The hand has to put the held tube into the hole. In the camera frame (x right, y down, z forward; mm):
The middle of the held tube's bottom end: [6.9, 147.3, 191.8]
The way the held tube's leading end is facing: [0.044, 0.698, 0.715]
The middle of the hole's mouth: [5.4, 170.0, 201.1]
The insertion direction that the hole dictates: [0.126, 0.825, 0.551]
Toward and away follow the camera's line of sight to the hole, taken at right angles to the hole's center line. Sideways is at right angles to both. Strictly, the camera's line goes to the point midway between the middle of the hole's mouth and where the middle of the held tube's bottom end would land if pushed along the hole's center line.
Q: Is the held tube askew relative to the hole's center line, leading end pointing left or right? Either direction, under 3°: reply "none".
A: none

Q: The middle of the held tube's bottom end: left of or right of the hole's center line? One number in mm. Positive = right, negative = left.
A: +5.8

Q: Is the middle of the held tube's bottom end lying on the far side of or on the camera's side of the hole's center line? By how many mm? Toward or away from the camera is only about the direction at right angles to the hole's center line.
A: far side, 3.3 mm

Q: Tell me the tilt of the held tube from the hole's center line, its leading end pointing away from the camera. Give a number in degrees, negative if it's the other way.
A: +12.8
